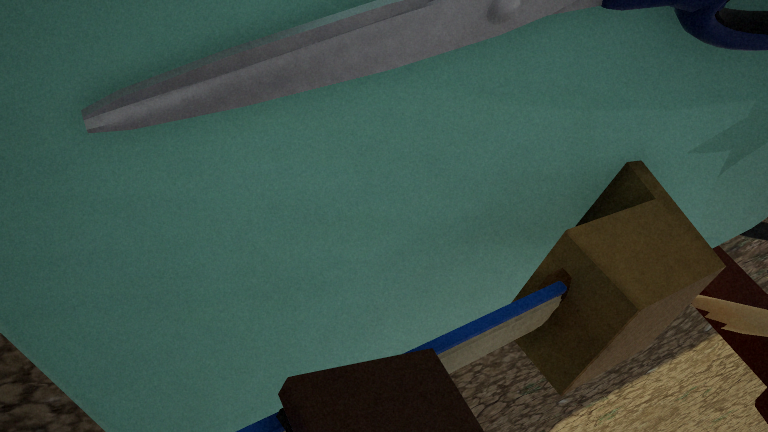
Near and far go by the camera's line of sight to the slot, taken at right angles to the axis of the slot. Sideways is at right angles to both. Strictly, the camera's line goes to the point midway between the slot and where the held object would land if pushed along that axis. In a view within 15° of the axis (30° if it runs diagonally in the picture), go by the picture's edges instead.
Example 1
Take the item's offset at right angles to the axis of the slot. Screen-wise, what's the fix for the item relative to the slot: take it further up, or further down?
Take it further up on the screen.
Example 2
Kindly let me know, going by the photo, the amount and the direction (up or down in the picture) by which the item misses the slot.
Down, 2 mm
